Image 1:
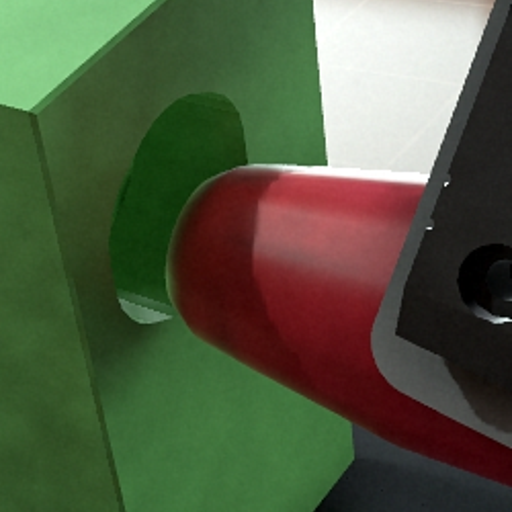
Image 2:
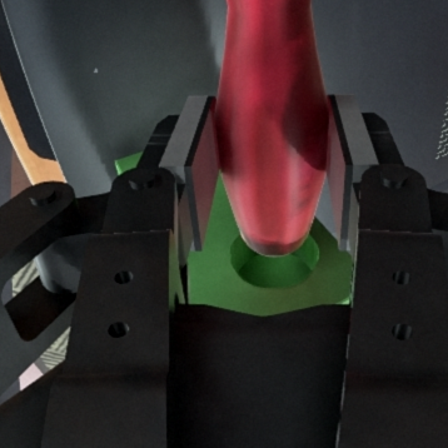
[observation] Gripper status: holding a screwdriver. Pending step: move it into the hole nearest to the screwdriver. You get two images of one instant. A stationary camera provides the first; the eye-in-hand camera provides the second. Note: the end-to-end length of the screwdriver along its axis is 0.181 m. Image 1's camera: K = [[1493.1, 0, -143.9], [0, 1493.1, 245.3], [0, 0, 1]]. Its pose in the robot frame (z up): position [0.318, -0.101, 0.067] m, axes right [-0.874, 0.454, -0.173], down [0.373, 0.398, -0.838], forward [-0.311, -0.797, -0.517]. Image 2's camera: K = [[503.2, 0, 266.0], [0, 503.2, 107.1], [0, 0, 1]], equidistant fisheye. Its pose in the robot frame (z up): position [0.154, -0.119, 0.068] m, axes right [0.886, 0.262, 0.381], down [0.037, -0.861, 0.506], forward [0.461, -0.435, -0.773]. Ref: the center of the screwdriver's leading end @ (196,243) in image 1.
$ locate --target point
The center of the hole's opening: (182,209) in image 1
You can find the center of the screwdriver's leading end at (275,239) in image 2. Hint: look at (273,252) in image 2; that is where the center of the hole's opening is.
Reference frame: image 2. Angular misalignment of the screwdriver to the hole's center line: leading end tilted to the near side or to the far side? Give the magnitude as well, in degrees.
far side, 1°

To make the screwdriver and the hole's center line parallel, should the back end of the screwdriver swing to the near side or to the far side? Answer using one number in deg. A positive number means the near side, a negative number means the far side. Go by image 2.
-1

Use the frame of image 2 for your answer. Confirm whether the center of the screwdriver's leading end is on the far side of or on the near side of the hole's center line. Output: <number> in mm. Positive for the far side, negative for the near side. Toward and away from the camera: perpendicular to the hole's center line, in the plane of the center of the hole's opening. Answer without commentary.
3

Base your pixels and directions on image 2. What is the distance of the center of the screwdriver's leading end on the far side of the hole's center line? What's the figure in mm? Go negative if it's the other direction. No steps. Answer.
3
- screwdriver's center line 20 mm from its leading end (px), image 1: (356,288)
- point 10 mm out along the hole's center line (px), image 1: (257,230)
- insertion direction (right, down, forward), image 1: [-0.70, -0.26, 0.66]
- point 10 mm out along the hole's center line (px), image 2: (273,231)
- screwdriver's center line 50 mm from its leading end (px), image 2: (271,109)
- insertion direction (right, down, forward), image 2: [0.03, 0.83, 0.56]
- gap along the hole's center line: 3 mm
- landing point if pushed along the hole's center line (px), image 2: (275,245)
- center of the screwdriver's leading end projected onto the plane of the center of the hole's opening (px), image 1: (175,236)
